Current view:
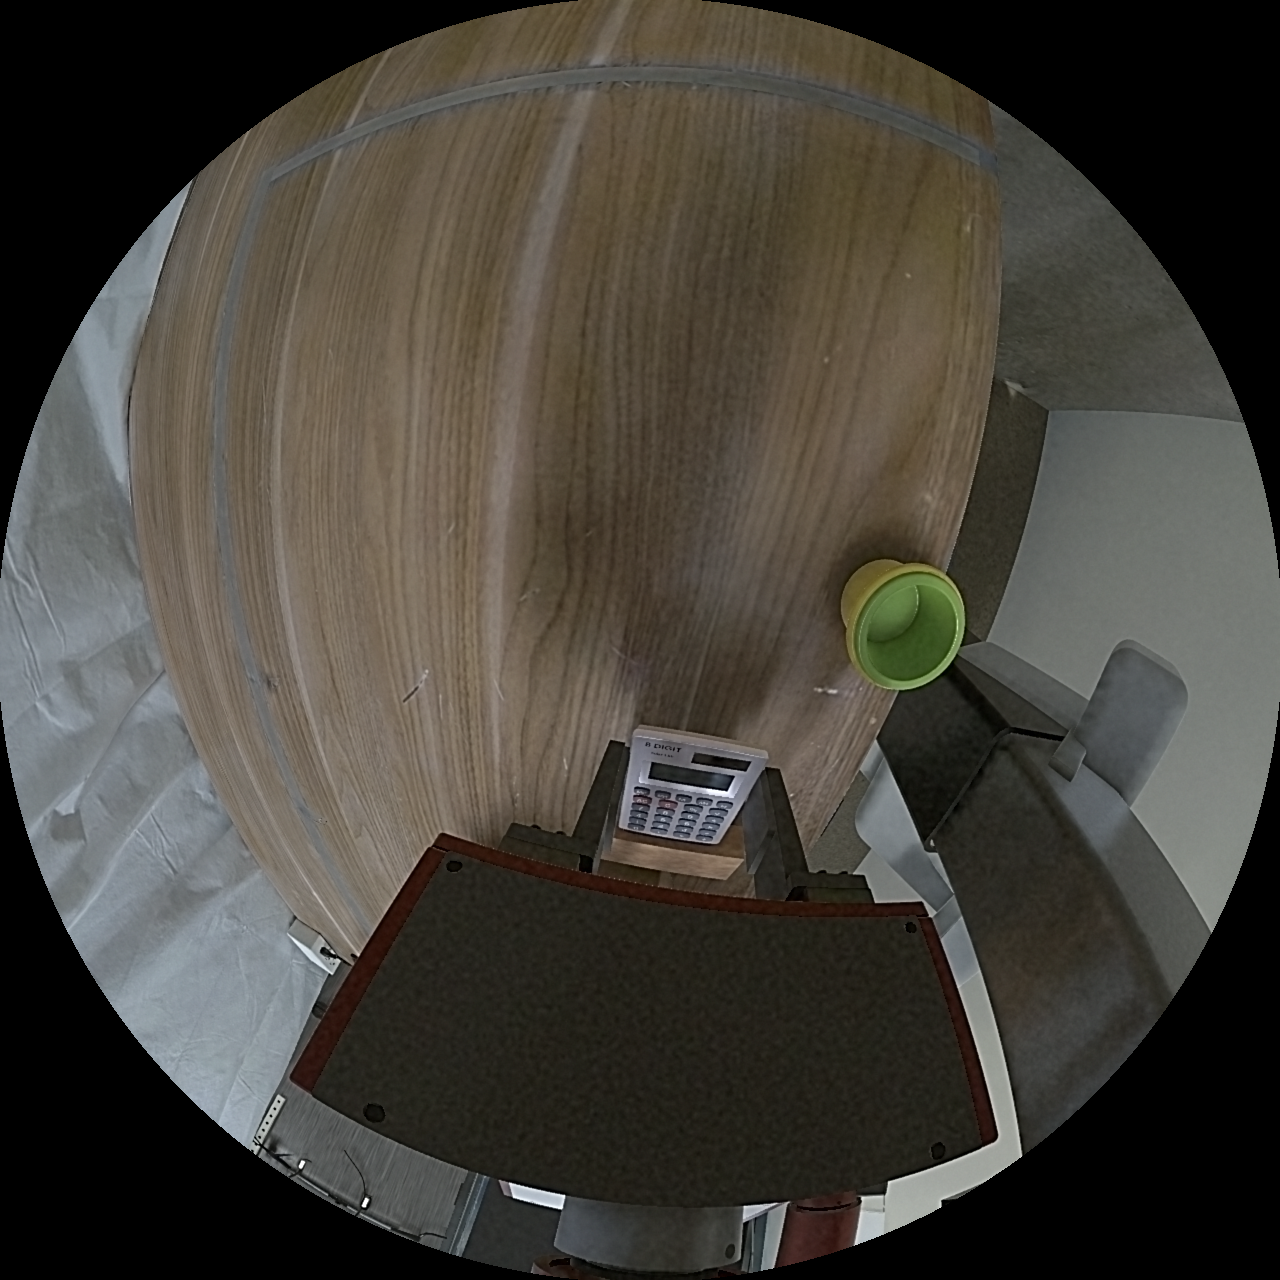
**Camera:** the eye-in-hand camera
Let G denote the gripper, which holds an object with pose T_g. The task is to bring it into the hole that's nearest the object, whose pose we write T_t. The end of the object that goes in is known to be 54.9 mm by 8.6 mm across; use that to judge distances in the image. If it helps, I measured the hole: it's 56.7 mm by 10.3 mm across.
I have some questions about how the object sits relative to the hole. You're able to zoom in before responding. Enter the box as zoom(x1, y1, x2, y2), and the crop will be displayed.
zoom(550, 690, 770, 910)
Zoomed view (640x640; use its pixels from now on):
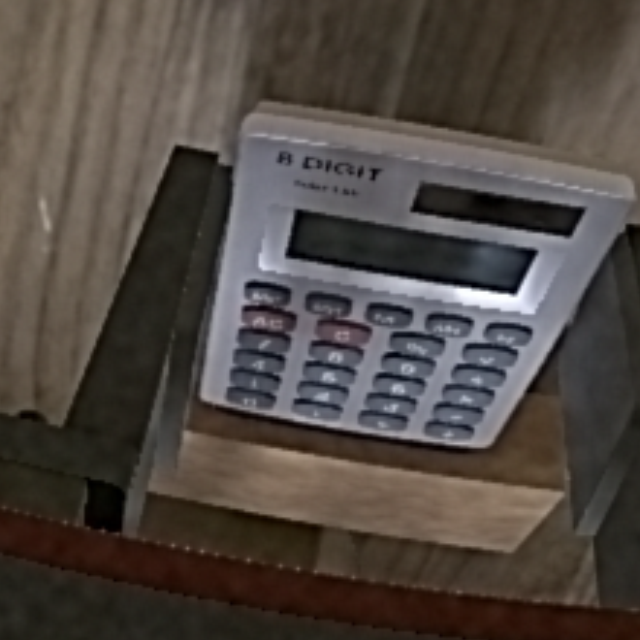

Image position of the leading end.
(345, 415)

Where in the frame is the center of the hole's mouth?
(347, 412)

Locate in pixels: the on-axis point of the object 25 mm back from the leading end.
(368, 356)

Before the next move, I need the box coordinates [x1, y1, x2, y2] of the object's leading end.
[208, 388, 481, 448]

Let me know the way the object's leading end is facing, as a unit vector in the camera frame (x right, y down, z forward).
[-0.10, 0.75, 0.65]

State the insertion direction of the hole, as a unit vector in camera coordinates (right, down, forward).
[-0.07, 0.72, 0.69]

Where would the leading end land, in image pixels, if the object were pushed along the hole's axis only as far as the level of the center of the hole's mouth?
(339, 430)

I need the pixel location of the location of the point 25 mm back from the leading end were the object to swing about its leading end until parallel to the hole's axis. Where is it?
(363, 364)

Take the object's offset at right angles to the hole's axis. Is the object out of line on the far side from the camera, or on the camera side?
On the camera side, 4 mm.

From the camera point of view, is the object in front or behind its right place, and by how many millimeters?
In front, 4 mm

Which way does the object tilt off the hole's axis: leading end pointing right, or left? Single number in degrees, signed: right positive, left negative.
-1

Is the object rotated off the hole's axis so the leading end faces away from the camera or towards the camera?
towards

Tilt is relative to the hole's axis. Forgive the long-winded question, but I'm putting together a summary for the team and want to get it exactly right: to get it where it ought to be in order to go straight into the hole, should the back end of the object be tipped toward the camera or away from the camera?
Toward

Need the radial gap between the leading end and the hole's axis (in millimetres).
4
